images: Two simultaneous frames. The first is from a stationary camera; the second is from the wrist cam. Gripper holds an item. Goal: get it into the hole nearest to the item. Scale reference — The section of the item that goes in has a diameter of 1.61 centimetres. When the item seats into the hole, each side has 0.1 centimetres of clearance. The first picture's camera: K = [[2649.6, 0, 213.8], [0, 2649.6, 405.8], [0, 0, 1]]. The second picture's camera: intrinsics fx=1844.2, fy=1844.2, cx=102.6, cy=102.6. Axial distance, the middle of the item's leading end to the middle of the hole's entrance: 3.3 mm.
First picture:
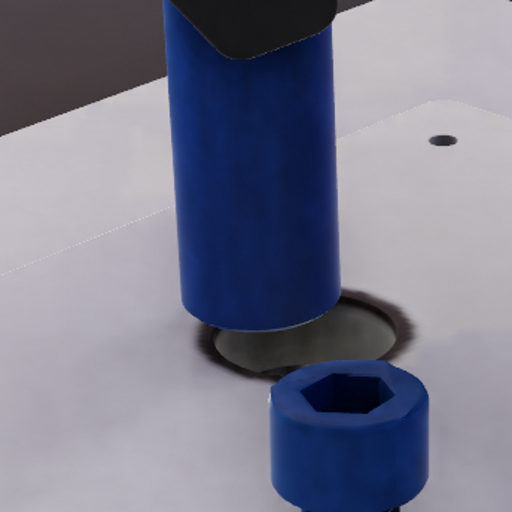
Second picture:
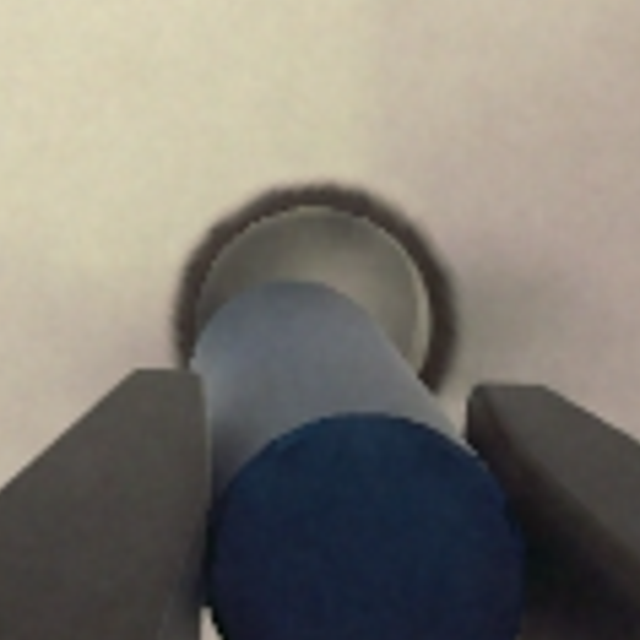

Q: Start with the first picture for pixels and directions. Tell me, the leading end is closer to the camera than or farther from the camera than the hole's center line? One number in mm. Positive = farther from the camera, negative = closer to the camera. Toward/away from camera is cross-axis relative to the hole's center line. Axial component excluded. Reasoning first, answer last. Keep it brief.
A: Leading end at [261, 299], hole at [304, 333]
Gap along the axis ≈ 3.3 mm
Pushed straight in, it lands at [262, 329]
Its miss has a component of 5.1 px farther from the camera
Scale that way ≈ 4.51 px/mm
Offset = 5.1 / 4.51 = 1.1 mm
So: 1.1
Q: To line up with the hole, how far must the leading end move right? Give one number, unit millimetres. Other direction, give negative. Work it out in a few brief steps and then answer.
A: Leading end at [261, 299], hole at [304, 333]
Gap along the axis ≈ 3.3 mm
Pushed straight in, it lands at [262, 329]
Its miss has a component of 42.0 px left
Scale that way ≈ 10.07 px/mm
Offset = 42.0 / 10.07 = 4.2 mm
So: 4.2
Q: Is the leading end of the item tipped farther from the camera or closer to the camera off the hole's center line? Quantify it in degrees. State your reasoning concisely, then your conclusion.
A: Leading end at [261, 299]
20 mm back along its center line: [252, 110]
If it were straight, that would be at [253, 110]
The difference has a component of 0.3 px farther from the camera
At about 3.92 px/mm, that's 0.3 / 3.92 = 0.1 mm
Its tail end leans asin(0.1 / 20) = 0° that way
So: 0 degrees
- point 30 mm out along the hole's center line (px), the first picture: [295, 47]
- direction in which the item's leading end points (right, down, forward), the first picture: [0.05, 0.88, 0.47]
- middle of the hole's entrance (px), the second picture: [314, 325]
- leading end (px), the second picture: [293, 384]
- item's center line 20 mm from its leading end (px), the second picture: [316, 443]
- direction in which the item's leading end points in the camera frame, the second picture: [0.03, -0.04, 1.00]
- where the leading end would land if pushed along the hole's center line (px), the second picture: [290, 376]
